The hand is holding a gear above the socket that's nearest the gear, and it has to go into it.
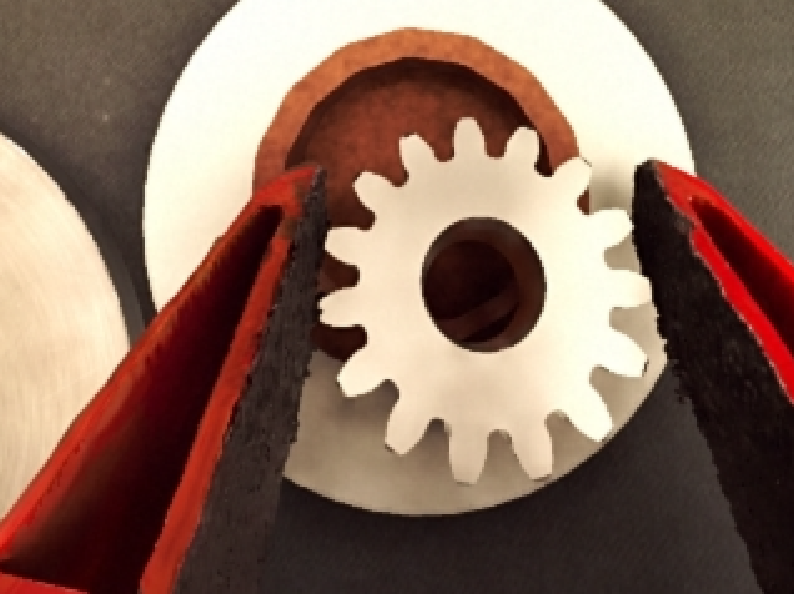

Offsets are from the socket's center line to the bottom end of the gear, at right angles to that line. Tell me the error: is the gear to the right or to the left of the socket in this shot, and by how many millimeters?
To the right, 9 millimeters
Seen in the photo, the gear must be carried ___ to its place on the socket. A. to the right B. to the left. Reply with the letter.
B
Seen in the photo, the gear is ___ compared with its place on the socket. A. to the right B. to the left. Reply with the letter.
A
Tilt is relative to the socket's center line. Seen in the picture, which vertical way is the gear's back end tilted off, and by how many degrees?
Up, 12.6°
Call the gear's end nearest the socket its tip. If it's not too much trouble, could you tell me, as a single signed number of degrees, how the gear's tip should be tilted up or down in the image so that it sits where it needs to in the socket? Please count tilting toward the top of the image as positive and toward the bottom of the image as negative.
+12.6°
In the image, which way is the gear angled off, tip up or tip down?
Tip down
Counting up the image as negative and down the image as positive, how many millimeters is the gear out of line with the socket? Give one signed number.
+14 mm
